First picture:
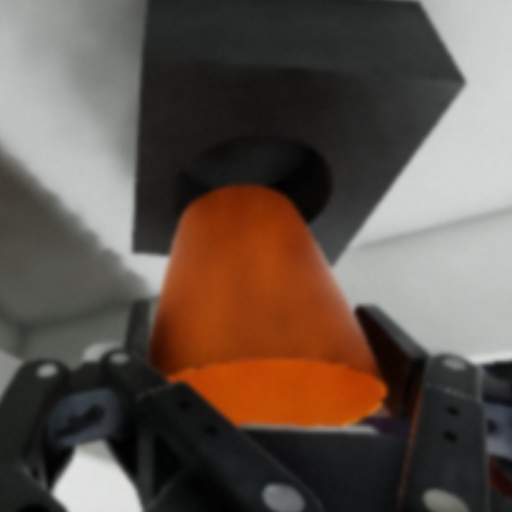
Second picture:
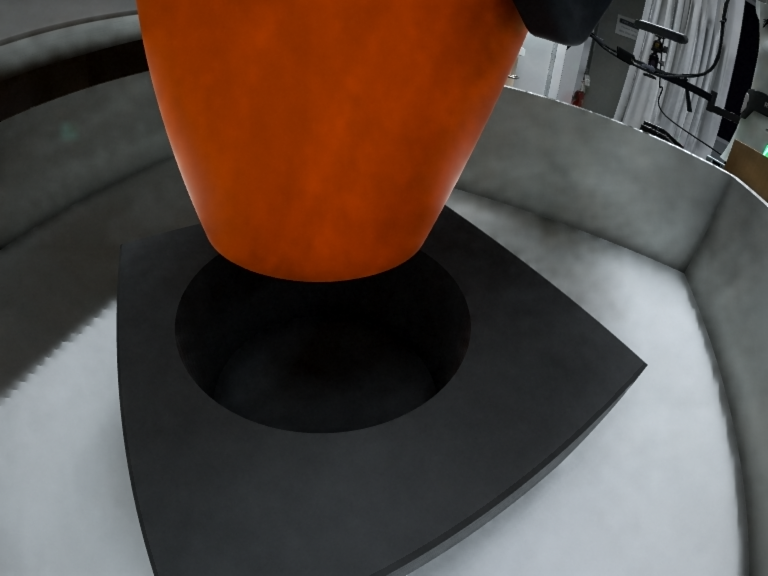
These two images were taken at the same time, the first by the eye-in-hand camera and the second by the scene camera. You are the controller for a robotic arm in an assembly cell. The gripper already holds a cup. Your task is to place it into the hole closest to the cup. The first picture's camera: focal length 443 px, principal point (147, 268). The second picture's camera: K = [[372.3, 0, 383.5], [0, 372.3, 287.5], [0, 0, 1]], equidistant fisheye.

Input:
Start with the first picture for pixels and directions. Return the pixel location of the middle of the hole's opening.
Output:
(249, 198)

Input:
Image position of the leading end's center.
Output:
(236, 226)

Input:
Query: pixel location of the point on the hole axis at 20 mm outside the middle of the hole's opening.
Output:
(252, 232)

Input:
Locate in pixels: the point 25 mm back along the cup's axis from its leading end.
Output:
(242, 273)

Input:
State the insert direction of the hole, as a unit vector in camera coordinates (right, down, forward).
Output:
[0.05, -0.83, 0.56]

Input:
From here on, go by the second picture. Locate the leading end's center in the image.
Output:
(316, 215)

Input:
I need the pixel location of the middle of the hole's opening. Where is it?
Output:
(322, 298)

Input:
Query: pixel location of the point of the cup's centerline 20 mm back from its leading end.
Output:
(321, 131)

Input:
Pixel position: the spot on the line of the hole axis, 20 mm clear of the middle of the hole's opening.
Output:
(322, 226)

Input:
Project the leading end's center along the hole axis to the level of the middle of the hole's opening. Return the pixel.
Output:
(316, 279)

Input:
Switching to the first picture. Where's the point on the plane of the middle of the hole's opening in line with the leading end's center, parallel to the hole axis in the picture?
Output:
(234, 194)

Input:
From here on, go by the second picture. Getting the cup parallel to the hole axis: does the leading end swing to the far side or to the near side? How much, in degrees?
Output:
0.6° to the near side

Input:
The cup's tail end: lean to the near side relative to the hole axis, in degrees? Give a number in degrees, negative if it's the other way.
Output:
0.6

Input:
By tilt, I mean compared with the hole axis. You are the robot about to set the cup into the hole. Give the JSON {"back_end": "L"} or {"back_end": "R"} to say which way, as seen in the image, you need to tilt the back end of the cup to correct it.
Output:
{"back_end": "L"}

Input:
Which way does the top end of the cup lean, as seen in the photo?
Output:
Right

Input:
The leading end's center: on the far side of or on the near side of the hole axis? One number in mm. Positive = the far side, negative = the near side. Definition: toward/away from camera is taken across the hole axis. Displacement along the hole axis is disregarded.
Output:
7

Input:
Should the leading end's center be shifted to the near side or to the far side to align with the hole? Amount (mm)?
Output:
7 mm to the near side

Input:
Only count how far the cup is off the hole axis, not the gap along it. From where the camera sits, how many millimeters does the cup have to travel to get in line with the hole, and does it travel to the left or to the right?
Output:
1 mm, to the right

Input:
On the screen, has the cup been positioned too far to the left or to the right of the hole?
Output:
It has been positioned too far to the left.

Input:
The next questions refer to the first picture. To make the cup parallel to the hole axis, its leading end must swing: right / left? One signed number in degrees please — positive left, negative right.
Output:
-1.9

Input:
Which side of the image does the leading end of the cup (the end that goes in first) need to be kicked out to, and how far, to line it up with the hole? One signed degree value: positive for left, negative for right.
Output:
-1.9°
